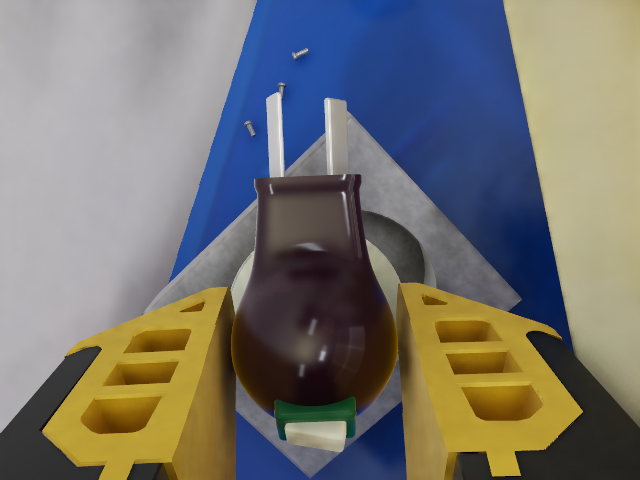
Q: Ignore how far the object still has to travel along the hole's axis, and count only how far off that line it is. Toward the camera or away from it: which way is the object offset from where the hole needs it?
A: Away
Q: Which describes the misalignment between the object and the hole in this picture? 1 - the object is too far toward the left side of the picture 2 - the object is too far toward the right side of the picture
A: 1
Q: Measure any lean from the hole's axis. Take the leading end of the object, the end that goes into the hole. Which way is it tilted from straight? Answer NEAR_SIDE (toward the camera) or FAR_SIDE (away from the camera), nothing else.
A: FAR_SIDE
